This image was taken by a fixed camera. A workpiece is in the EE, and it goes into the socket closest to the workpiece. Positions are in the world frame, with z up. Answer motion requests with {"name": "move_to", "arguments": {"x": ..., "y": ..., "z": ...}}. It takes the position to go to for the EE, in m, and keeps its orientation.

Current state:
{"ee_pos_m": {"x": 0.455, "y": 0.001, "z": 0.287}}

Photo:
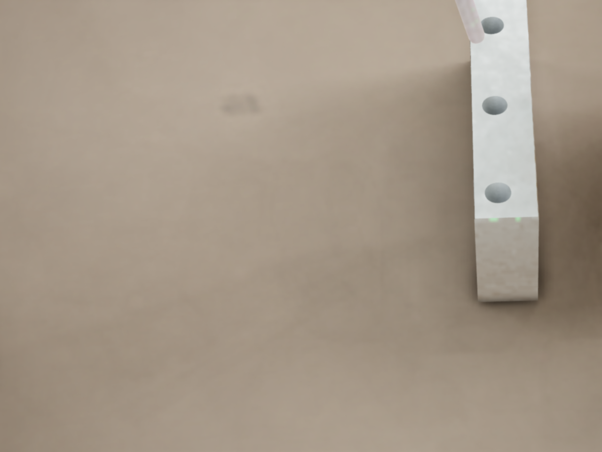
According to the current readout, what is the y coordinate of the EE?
0.001 m
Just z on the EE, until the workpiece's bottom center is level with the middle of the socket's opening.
{"name": "move_to", "arguments": {"x": 0.455, "y": 0.001, "z": 0.267}}
